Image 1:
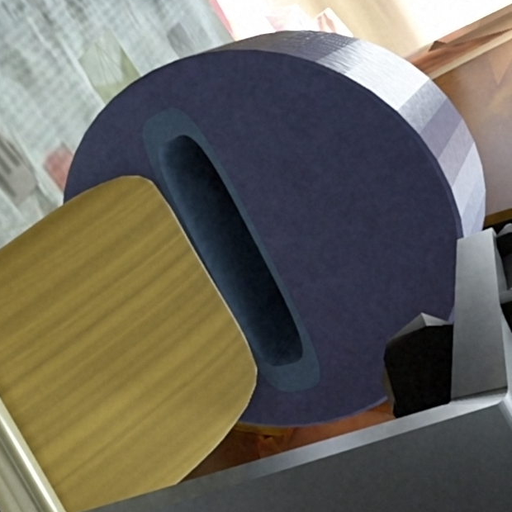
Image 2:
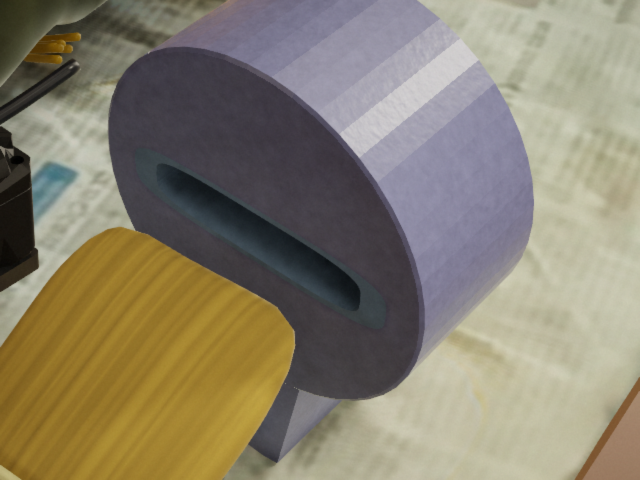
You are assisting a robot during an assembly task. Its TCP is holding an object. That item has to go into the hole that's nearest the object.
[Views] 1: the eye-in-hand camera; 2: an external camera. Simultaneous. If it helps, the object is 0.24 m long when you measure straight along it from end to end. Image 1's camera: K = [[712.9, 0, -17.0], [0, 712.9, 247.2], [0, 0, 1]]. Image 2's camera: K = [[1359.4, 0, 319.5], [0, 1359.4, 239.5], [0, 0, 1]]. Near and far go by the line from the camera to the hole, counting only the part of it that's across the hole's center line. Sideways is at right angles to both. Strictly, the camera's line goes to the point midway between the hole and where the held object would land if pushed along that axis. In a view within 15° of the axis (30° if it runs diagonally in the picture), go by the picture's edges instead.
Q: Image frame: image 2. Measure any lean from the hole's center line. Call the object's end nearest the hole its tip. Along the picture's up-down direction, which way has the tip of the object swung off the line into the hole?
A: Upward

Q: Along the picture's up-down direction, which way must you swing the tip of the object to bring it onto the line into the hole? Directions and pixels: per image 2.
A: Downward

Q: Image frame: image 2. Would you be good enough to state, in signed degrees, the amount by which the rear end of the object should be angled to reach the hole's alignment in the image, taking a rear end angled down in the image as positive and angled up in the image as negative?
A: -14°

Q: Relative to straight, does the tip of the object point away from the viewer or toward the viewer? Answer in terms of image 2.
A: toward

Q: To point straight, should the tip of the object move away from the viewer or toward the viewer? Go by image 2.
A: away
